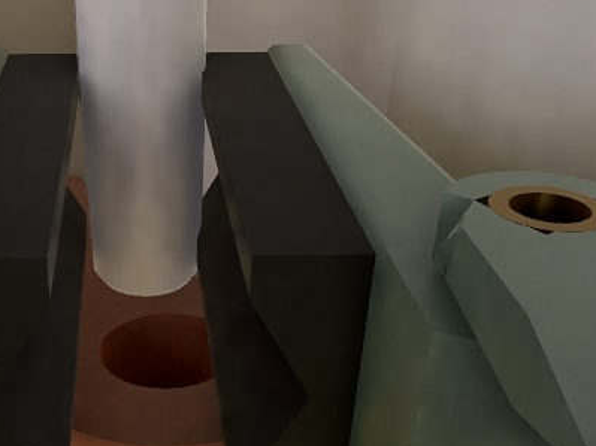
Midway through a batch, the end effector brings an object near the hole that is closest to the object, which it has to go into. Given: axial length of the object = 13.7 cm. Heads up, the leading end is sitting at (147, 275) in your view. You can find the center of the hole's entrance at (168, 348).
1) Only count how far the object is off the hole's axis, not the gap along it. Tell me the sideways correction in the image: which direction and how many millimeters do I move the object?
Right, 2.3 mm
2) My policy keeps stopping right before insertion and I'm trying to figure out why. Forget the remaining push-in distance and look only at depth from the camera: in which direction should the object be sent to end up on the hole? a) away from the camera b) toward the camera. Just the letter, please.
a
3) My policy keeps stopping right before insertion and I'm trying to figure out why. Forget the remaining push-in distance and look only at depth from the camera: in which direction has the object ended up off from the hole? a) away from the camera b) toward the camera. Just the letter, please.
b
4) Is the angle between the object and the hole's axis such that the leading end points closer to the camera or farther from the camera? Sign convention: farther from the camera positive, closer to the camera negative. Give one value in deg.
0
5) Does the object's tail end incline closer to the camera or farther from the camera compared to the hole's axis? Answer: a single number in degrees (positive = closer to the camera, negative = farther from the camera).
0
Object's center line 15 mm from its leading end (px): (144, 151)
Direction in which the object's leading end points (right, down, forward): [0.02, 0.84, 0.54]
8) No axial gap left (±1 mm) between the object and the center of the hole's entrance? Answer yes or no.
No
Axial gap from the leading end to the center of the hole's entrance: 12.0 mm
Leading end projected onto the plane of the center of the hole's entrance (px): (149, 361)
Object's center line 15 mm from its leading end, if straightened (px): (143, 151)
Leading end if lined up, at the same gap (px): (166, 263)
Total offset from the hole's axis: 3.6 mm
